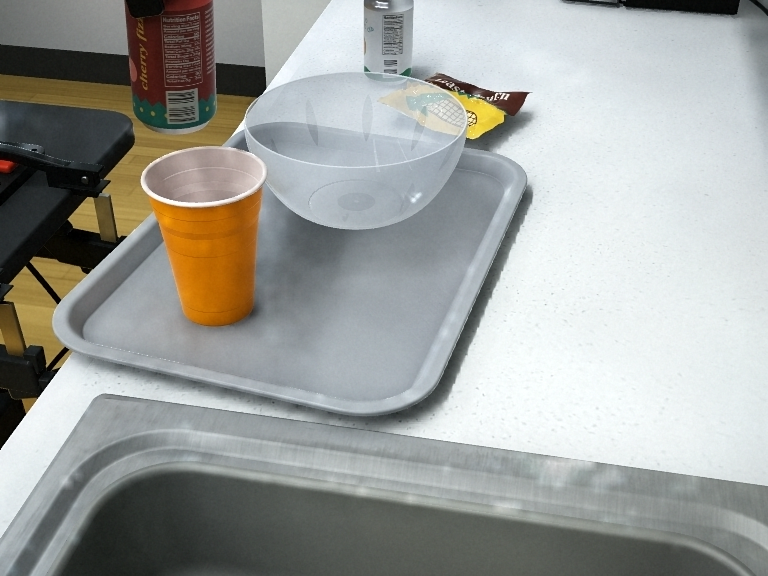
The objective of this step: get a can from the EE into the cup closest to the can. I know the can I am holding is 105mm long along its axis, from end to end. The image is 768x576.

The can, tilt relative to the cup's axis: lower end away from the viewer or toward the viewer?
Away
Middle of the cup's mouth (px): [204, 173]
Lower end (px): [175, 120]
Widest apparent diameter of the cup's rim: 118 px
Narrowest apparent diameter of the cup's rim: 54 px
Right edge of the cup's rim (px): [263, 168]
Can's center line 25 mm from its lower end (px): [174, 86]
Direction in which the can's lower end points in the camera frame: [-0.07, 0.82, 0.58]
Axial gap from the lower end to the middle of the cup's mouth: 45.0 mm
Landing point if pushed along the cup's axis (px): [182, 177]
